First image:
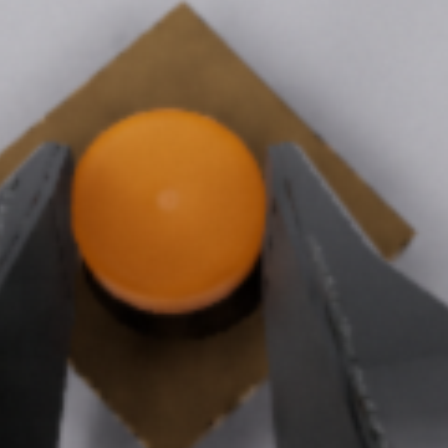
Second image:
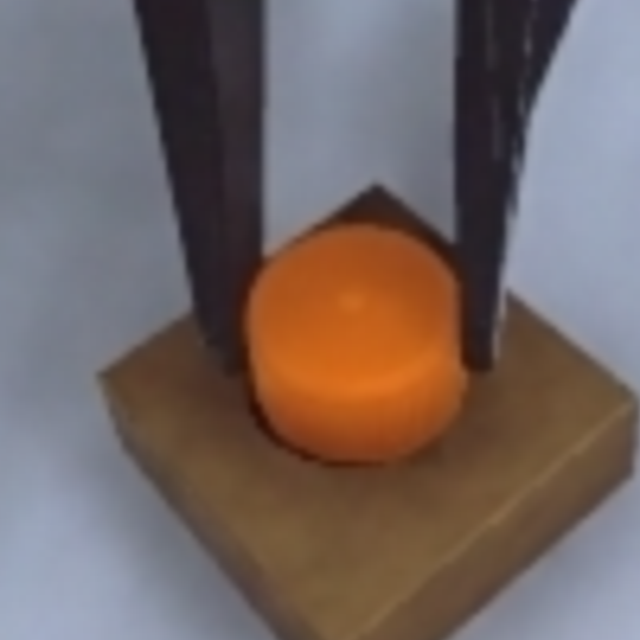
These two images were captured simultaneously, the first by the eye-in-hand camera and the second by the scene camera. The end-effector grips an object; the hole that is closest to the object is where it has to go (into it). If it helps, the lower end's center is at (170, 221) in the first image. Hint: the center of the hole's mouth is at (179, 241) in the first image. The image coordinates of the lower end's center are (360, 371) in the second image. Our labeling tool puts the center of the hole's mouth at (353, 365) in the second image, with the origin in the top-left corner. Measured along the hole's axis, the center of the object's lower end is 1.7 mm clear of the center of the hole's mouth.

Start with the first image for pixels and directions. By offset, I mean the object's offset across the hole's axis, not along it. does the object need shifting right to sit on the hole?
yes
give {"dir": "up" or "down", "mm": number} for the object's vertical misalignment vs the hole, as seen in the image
{"dir": "up", "mm": 1.9}
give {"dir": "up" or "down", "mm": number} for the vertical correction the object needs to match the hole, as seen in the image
{"dir": "down", "mm": 1.9}
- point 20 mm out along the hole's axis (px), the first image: (177, 199)
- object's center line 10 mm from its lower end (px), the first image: (167, 202)
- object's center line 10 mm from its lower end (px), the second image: (353, 308)
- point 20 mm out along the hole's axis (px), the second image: (333, 238)
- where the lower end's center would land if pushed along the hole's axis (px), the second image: (362, 381)
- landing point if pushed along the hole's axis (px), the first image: (170, 225)
